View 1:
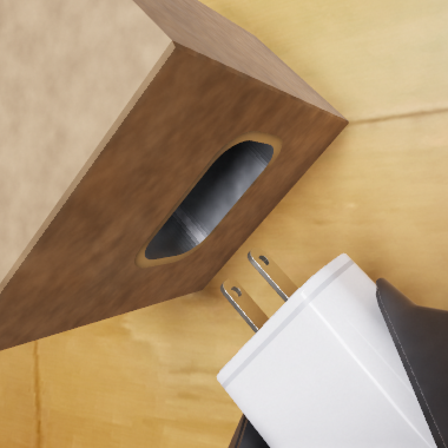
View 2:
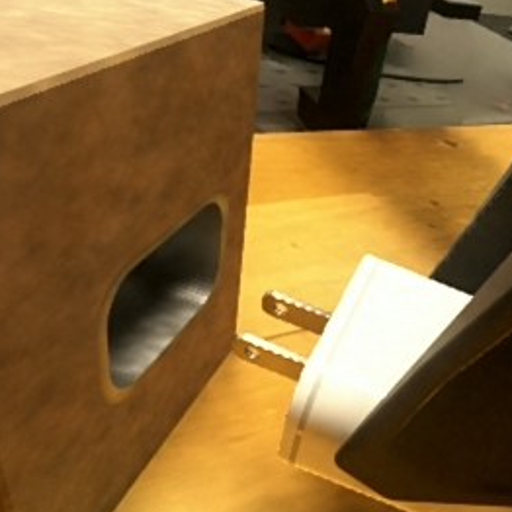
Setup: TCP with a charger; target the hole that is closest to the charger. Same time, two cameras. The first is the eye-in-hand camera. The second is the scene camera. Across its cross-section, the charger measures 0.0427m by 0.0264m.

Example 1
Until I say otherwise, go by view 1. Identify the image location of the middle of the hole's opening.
[211, 202]
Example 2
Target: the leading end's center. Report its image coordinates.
[238, 266]
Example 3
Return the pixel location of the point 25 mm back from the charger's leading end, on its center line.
[305, 343]
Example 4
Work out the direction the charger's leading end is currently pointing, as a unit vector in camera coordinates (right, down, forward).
[-0.66, -0.69, 0.30]
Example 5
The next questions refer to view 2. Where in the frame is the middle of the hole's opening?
[172, 289]
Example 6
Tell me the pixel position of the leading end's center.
[248, 320]
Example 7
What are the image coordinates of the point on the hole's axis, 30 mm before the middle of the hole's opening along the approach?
[310, 334]
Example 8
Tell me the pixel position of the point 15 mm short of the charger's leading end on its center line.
[320, 348]
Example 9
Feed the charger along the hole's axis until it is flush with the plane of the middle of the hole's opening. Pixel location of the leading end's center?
[160, 291]
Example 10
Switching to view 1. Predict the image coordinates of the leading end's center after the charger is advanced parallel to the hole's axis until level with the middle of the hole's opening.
[195, 214]
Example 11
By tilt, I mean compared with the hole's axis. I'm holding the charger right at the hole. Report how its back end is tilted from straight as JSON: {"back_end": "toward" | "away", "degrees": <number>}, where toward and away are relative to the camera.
{"back_end": "away", "degrees": 4}
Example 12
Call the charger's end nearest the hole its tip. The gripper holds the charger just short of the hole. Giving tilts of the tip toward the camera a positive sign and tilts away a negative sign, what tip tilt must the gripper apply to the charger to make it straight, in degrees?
-4°
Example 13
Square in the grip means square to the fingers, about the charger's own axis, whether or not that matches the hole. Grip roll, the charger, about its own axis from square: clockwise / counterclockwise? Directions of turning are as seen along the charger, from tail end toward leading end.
Counterclockwise
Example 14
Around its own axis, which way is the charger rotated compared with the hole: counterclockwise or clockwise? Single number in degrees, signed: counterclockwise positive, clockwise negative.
9
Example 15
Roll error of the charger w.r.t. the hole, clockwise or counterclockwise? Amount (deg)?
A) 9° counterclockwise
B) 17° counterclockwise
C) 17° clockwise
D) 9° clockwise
A
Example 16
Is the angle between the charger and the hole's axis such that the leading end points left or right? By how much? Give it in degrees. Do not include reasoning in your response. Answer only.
Left, 1°
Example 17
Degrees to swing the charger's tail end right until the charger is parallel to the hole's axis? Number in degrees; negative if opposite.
-1
